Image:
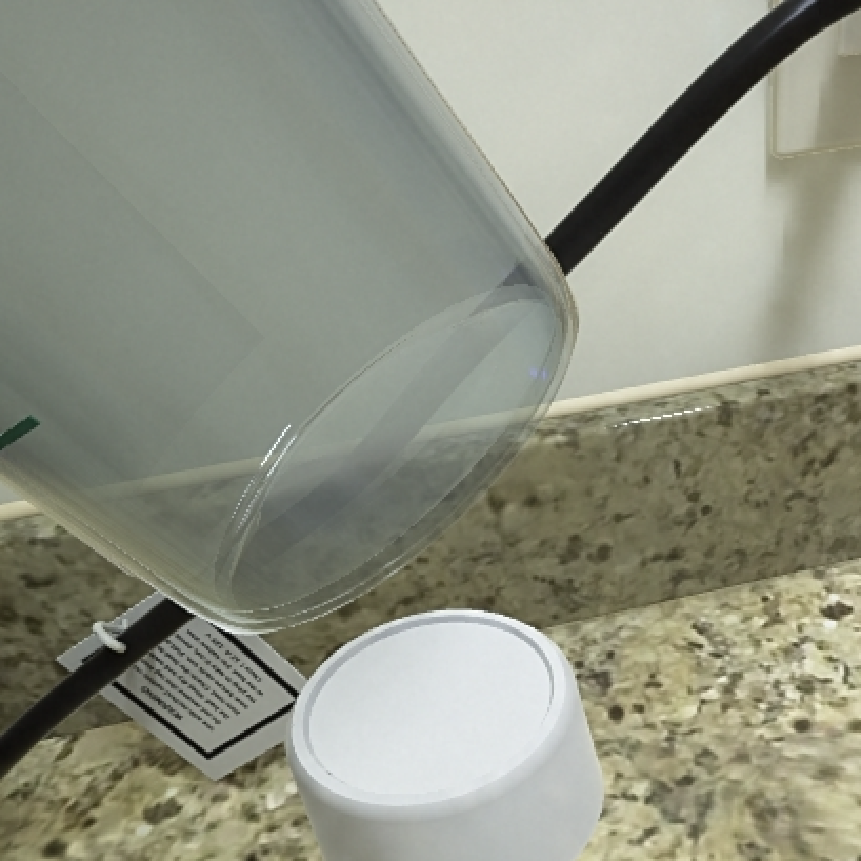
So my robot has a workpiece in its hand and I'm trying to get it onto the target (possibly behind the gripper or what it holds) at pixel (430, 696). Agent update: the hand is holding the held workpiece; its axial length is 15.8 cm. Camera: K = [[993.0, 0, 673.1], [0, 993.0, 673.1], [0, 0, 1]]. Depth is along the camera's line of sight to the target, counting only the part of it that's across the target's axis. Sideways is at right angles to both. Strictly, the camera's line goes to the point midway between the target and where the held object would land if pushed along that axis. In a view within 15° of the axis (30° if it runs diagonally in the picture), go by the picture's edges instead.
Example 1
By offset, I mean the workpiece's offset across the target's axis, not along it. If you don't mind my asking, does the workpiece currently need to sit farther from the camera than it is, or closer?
closer
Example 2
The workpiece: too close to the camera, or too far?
Too far
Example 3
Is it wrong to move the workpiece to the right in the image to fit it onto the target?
Yes
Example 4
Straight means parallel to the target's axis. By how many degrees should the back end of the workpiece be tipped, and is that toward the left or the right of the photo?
28°, toward the right.
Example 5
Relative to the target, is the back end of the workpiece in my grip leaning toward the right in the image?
No
